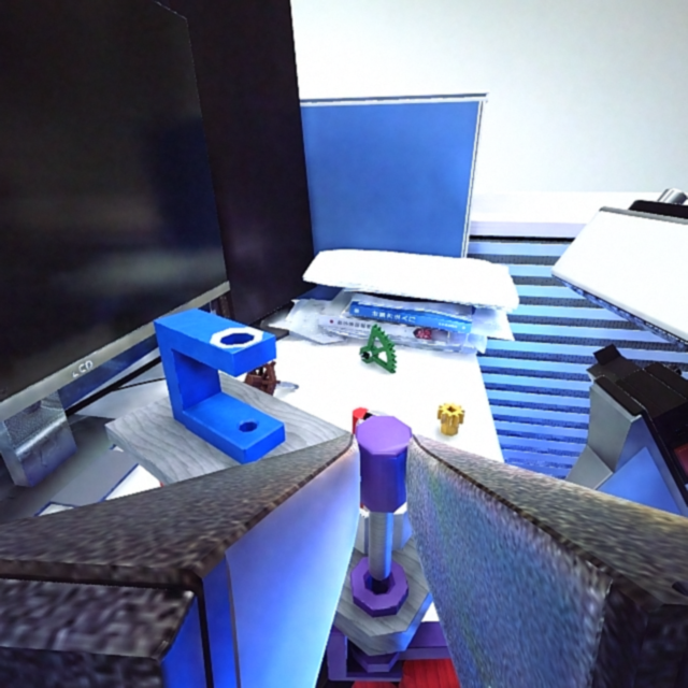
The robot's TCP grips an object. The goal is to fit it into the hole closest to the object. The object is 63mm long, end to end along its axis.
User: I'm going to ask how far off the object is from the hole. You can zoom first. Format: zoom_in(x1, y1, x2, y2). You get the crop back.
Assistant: zoom_in(330, 470, 460, 600)
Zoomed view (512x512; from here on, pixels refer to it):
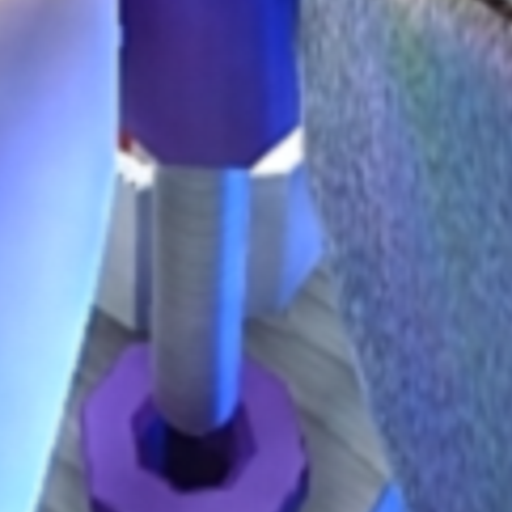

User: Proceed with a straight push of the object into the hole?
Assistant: Not yet. Swing the object's tail end 8° farther from the camera, pivoting on its lower end. Move the object 1 mm closer to the camera. Then slide it straight in.
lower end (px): (193, 412)
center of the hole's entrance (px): (193, 434)
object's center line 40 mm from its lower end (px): (203, 98)
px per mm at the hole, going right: 12.2
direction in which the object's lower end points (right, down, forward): [0.03, 0.85, 0.53]
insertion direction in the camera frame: [0.00, 0.91, 0.41]
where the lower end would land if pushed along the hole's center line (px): (192, 428)
